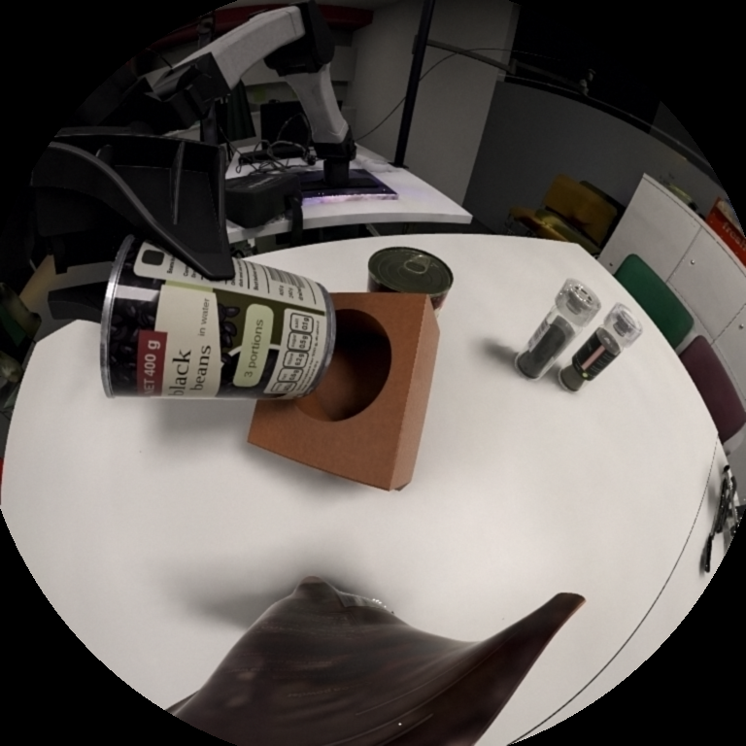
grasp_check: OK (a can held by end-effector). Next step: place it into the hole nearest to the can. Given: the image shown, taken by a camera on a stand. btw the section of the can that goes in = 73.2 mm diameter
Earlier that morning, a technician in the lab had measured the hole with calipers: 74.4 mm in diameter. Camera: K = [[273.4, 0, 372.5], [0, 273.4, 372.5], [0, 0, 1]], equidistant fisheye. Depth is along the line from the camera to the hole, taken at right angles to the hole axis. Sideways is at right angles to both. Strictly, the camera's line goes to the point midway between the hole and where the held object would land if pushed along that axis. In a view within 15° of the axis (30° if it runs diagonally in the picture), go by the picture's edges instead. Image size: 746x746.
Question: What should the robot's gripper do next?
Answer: Tilt the can's back end 22 deg up in the image and 14 deg closer to the camera, pivoting on its leading end. Move the can 19 mm closer to the camera. Then guide it straight in.
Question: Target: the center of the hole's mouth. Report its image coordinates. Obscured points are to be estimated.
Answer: [333, 361]
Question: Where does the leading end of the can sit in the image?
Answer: [299, 338]
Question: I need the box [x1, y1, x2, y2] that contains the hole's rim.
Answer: [286, 308, 391, 421]
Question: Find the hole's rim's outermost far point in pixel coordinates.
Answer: [297, 337]
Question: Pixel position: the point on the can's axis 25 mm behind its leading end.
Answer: [262, 333]
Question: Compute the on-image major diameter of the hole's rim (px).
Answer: 119
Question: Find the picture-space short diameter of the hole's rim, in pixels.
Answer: 99
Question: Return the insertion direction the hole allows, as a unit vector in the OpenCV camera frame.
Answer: [0.34, 0.28, 0.90]
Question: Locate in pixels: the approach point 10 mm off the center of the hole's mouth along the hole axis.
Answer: [326, 356]
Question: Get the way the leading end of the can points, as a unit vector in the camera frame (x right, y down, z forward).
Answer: [0.68, 0.05, 0.73]
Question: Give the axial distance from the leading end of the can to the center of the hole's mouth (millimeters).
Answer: 17
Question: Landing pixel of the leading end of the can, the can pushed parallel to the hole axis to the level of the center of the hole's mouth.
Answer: [313, 348]
